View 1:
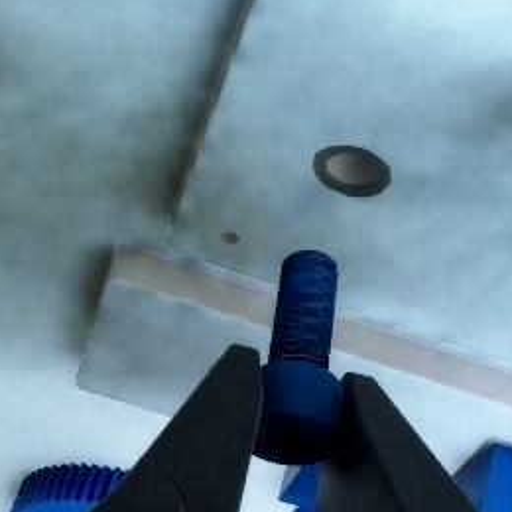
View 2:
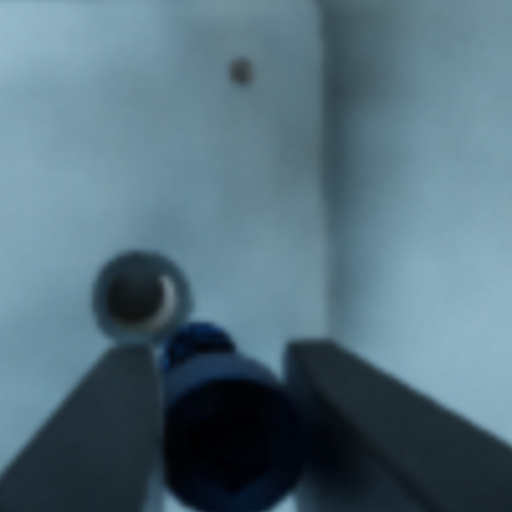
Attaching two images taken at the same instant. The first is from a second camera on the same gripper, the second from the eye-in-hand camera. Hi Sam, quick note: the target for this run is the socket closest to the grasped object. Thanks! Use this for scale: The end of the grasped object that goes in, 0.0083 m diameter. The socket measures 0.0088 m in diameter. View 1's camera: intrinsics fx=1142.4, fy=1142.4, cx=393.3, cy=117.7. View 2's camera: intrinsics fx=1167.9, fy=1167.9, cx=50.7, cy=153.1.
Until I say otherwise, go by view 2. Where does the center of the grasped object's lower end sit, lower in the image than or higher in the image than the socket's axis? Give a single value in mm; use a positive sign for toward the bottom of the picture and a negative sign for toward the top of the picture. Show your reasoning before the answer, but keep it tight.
Leading end at x=198, y=358, socket at x=141, y=300
Gap along the axis ≈ 22.6 mm
Pushed straight in, it lands at x=168, y=327
Its miss has a component of 26.8 px toward the bottom of the picture
Scale that way ≈ 7.85 px/mm
Offset = 26.8 / 7.85 = 3.4 mm
Answer: +3.4
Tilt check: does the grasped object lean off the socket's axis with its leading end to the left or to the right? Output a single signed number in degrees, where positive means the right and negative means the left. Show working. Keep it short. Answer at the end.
Leading end at x=198, y=358
20 mm back along its center line: x=220, y=418
If it were straight, that would be at x=237, y=396
The difference has a component of 16.5 px to the left
At about 10.89 px/mm, that's 16.5 / 10.89 = 1.5 mm
Its back end leans asin(1.5 / 20) = 4° that way, so its leading end points to the right
Answer: +4
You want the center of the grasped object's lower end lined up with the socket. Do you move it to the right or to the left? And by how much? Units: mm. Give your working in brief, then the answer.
Leading end at x=198, y=358, socket at x=141, y=300
Gap along the axis ≈ 22.6 mm
Pushed straight in, it lands at x=168, y=327
Its miss has a component of 26.4 px to the right
Scale that way ≈ 7.81 px/mm
Offset = 26.4 / 7.81 = 3.4 mm
Answer: 3.4 mm left
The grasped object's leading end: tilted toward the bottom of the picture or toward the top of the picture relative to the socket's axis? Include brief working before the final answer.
Leading end at x=198, y=358
20 mm back along its center line: x=220, y=418
If it were straight, that would be at x=237, y=396
The difference has a component of 22.8 px toward the bottom of the picture
At about 10.98 px/mm, that's 22.8 / 10.98 = 2.1 mm
Its back end leans asin(2.1 / 20) = 6° that way, so its leading end points toward the top of the picture
Answer: up
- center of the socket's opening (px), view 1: x=351, y=171
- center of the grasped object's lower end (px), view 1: x=310, y=268
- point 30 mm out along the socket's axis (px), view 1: x=314, y=329
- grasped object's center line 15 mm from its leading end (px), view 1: x=299, y=354
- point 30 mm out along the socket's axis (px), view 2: x=178, y=337
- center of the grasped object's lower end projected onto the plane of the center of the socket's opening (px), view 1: x=339, y=152
